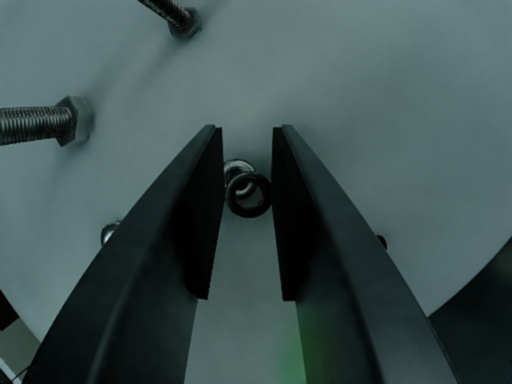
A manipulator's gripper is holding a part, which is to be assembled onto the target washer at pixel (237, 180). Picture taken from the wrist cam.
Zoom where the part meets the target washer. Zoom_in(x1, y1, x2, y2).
zoom_in(170, 120, 320, 270)
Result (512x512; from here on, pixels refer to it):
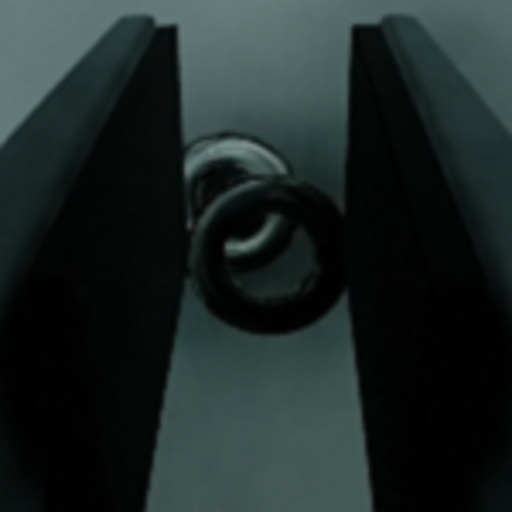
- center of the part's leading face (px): (269, 253)
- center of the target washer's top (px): (228, 204)
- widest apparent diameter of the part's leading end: 165 px
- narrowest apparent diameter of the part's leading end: 158 px
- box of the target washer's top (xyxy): [160, 133, 299, 274]
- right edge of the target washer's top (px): (300, 207)
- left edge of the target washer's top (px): (159, 202)
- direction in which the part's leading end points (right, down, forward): [-0.01, -0.25, 0.97]
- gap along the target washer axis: 14.5 mm
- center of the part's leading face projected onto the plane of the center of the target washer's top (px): (290, 225)
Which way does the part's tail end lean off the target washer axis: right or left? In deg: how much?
right, 10°
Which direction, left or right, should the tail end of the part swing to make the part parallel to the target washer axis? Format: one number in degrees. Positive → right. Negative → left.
-10
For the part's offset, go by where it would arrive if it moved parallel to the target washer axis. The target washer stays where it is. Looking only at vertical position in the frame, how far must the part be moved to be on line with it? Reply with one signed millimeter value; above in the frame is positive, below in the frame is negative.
+2.6 mm
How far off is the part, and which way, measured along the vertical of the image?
2.6 mm toward the bottom
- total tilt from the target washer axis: 10°
